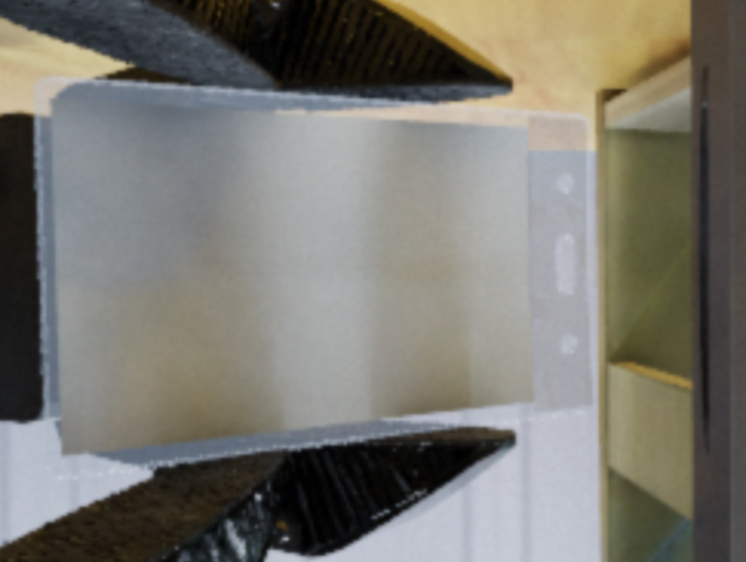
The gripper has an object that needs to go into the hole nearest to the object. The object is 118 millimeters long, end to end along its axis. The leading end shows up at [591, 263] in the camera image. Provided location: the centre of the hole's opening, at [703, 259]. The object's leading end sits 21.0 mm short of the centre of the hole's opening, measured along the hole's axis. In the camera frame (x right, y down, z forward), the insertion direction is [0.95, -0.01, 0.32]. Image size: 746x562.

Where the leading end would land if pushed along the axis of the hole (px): [668, 262]
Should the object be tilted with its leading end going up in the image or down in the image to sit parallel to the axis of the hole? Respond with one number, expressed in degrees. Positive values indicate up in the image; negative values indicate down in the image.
-1.1
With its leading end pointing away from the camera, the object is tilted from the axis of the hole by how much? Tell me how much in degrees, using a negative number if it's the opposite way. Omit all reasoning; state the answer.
12.4
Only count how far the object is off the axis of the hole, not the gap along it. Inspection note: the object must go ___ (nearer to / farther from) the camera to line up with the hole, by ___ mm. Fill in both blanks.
Nearer to, 21.5 mm
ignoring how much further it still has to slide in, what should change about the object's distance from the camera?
make it closer
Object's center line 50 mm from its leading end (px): [398, 268]
